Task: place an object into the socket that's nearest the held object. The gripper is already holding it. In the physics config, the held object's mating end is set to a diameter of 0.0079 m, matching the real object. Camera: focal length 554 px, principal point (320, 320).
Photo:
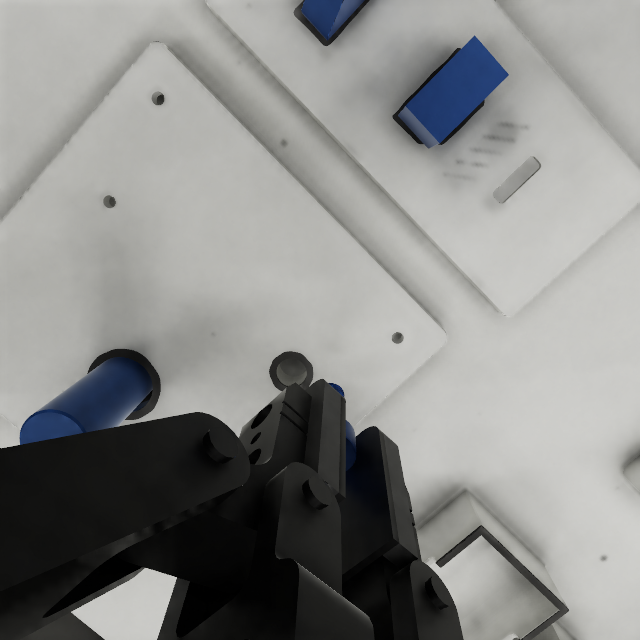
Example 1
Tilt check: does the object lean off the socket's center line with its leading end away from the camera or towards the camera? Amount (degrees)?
Towards, 8°
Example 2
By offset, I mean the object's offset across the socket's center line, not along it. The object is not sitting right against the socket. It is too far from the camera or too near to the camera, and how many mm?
Too far from the camera, by 1 mm.
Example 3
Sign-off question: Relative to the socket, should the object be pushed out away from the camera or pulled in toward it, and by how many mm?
In toward the camera, 1 mm
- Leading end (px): (329, 394)
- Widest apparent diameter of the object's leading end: 29 px
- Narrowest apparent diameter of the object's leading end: 26 px
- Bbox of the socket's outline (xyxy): [276, 358, 306, 387]
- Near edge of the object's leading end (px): (331, 381)
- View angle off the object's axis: 29°
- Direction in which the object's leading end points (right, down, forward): [0.02, -0.37, 0.93]
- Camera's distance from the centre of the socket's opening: 16.0 cm
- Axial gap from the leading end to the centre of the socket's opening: 11 mm
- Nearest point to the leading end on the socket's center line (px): (288, 385)
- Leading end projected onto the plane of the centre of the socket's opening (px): (330, 381)
